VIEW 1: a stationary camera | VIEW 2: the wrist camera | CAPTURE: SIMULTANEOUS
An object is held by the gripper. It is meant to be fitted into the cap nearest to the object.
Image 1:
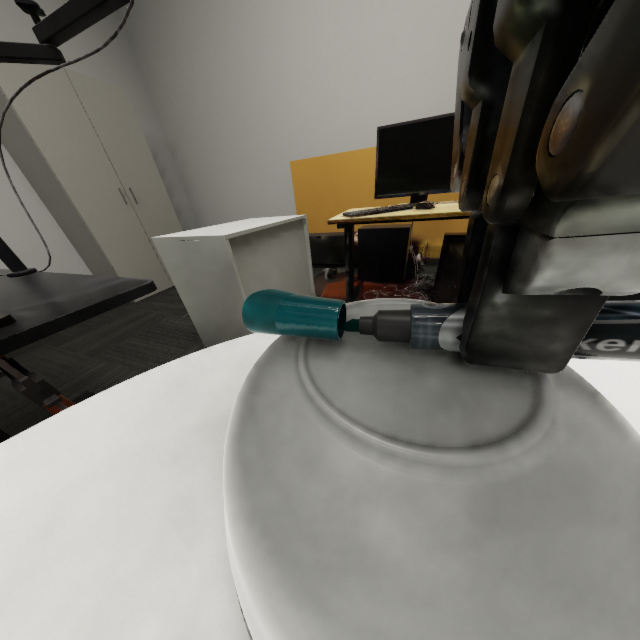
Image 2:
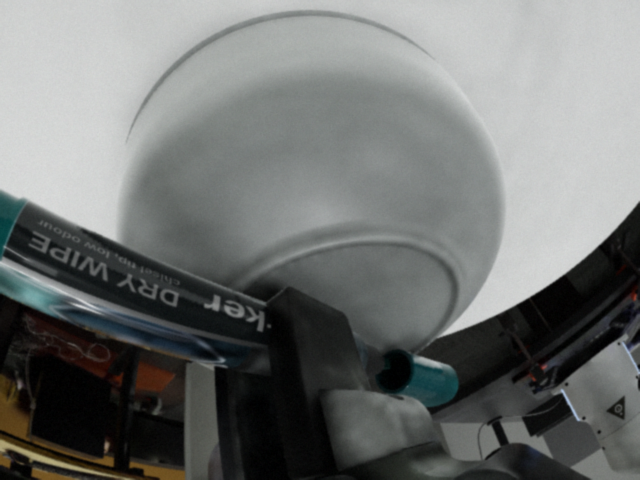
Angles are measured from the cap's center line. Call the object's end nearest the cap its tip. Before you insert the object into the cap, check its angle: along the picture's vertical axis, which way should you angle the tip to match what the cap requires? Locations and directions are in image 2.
Down
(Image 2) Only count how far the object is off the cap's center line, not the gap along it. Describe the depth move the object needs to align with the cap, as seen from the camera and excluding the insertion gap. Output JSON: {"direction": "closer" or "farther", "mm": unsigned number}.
{"direction": "closer", "mm": 3.3}
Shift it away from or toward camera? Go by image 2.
Toward
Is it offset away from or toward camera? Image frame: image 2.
Away
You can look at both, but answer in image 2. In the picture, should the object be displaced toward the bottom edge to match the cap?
Yes
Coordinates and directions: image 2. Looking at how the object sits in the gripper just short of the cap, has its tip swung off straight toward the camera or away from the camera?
Its tip has swung 5° away from the camera.
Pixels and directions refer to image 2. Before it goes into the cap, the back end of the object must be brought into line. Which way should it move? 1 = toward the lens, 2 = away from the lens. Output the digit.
2
